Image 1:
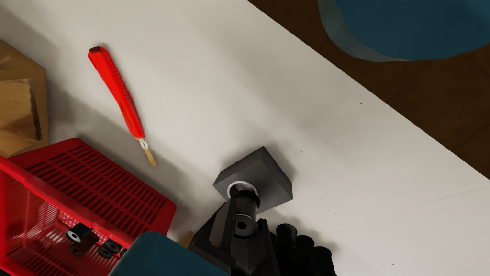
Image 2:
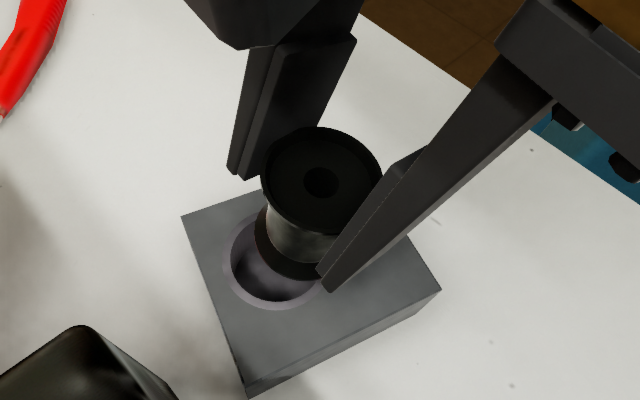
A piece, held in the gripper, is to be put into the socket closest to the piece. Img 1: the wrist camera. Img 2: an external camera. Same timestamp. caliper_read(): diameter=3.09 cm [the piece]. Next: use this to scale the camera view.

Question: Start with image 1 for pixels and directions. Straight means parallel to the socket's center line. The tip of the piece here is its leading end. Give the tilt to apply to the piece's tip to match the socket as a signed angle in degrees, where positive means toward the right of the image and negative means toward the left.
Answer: +4°
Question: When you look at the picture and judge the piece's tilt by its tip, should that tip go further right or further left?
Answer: The tip should go further right.
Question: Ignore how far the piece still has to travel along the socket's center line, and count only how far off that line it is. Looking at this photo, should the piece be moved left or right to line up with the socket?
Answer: It should be moved left.
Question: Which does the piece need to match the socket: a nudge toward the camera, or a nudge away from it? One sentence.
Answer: It needs a nudge away from the camera.
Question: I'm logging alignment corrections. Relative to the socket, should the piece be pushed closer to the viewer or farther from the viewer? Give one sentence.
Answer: It should be pushed farther from the viewer.
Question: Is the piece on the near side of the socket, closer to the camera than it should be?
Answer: Yes
